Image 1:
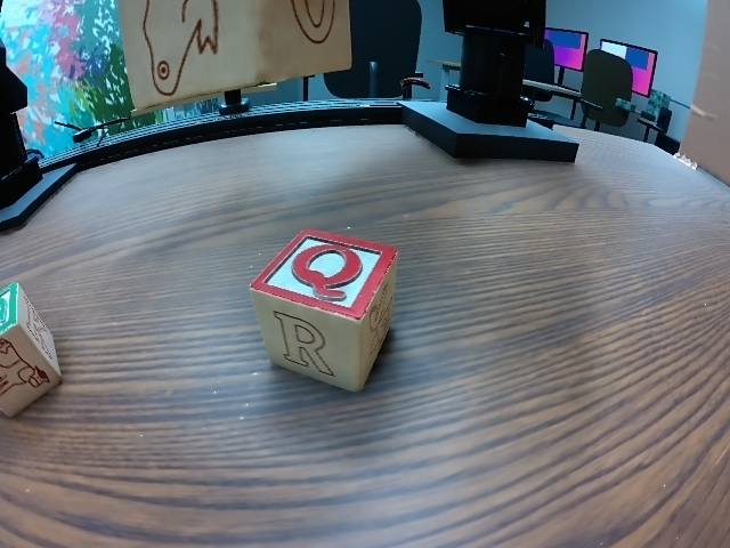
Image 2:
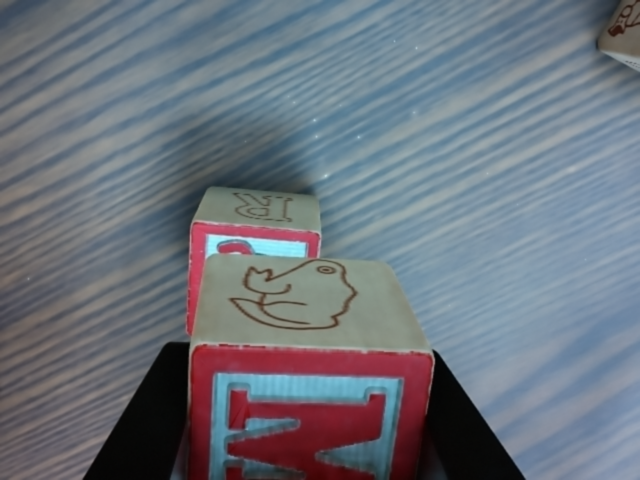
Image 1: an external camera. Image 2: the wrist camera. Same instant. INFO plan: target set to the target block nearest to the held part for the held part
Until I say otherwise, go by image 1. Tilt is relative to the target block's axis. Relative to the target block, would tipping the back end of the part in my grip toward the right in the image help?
Yes
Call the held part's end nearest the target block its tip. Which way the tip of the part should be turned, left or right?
It should be turned to the left.
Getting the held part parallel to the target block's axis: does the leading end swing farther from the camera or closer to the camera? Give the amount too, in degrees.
farther, 2°
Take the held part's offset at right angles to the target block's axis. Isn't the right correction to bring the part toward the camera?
No
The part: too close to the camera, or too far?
Too close
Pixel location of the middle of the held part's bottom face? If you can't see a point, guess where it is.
(245, 82)
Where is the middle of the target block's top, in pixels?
(327, 265)
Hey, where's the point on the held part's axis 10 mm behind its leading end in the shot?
(239, 30)
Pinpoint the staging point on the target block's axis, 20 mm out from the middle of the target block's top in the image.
(323, 193)
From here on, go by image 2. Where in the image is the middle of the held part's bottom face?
(292, 339)
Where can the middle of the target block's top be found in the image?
(252, 286)
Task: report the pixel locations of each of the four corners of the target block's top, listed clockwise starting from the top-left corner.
(189, 219), (322, 231), (310, 348), (184, 338)
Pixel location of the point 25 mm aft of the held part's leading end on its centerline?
(303, 429)
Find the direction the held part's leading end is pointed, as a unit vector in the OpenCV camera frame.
[-0.09, -0.34, 0.93]
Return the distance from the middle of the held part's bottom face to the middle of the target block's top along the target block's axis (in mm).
46.3 mm
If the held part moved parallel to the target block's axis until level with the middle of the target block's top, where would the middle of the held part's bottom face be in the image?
(294, 243)
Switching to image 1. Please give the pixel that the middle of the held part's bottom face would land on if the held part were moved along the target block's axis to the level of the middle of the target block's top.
(273, 284)
